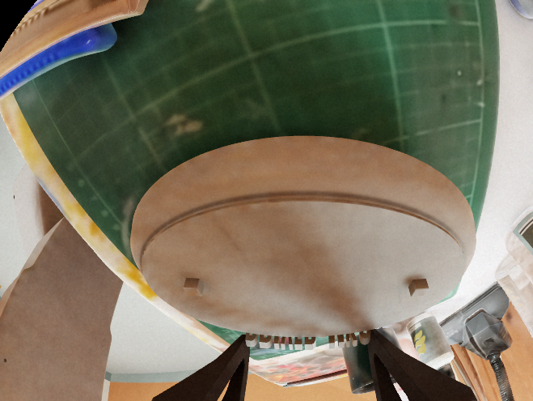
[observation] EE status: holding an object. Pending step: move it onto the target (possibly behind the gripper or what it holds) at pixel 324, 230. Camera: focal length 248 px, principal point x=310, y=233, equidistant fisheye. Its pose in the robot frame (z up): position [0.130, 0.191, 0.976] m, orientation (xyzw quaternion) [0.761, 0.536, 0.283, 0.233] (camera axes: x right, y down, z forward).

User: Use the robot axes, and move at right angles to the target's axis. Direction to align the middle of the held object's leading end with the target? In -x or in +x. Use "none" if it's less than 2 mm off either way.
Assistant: +x

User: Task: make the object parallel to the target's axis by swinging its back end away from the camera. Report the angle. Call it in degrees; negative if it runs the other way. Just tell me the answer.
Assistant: -4.4

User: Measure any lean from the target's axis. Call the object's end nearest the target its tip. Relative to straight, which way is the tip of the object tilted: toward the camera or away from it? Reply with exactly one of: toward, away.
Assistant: toward

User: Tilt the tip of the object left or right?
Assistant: Left

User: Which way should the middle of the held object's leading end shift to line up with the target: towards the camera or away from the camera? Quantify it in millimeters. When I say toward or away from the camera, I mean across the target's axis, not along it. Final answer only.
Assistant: Away, 5.7 mm

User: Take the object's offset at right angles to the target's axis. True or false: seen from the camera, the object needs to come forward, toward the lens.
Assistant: False

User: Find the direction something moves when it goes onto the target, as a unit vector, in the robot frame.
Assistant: [0.00, 0.00, -1.00]

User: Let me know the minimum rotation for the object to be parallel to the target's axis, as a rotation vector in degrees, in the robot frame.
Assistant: [-11, -4, 0]

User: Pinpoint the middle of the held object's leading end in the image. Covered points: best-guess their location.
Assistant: x=302, y=268

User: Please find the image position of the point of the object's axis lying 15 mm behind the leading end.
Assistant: x=302, y=300

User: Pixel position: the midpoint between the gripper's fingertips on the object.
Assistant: x=308, y=340

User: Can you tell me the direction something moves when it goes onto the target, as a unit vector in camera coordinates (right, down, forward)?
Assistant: [-0.18, -0.66, 0.73]

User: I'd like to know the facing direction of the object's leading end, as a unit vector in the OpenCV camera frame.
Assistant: [-0.02, -0.75, 0.67]

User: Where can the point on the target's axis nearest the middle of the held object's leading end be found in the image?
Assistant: x=336, y=267

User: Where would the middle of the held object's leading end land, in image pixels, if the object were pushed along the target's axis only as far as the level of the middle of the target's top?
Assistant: x=294, y=229

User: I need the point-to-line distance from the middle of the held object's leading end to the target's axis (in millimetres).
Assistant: 15.6 mm
